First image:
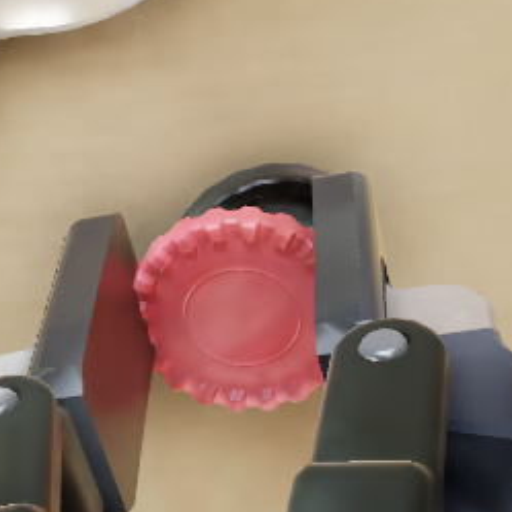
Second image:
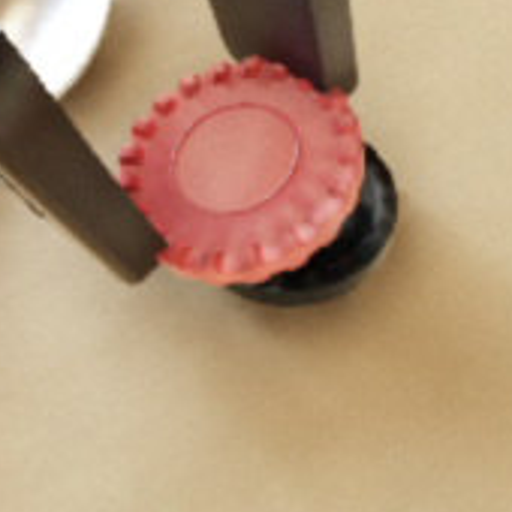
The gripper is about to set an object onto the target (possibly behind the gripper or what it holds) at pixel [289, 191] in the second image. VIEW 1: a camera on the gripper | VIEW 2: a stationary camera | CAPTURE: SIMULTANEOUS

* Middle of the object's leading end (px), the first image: (243, 301)
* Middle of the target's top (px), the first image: (279, 274)
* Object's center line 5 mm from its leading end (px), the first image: (241, 321)
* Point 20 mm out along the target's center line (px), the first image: (308, 354)
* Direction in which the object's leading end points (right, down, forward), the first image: [0.11, -0.48, 0.87]
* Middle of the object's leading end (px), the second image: (241, 172)
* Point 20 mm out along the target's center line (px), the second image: (289, 87)
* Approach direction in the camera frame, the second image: [0.00, 0.52, 0.85]
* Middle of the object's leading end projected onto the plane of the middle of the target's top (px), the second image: (245, 206)
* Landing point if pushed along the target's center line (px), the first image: (235, 272)
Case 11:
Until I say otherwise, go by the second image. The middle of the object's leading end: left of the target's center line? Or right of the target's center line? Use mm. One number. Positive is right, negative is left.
-6.3
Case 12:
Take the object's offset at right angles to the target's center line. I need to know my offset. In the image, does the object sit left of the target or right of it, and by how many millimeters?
Left of it, 6.3 mm
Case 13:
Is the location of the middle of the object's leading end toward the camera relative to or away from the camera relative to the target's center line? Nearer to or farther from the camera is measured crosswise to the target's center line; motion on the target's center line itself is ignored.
Toward
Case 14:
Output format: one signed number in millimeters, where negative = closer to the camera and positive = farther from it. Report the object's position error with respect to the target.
-2.2
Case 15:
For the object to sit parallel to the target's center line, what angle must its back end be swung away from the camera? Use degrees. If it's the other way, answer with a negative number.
+7
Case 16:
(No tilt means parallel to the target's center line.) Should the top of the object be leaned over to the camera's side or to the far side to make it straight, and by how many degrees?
To the far side, 7 degrees.
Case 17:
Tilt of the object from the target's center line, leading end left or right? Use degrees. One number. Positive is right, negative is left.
+11
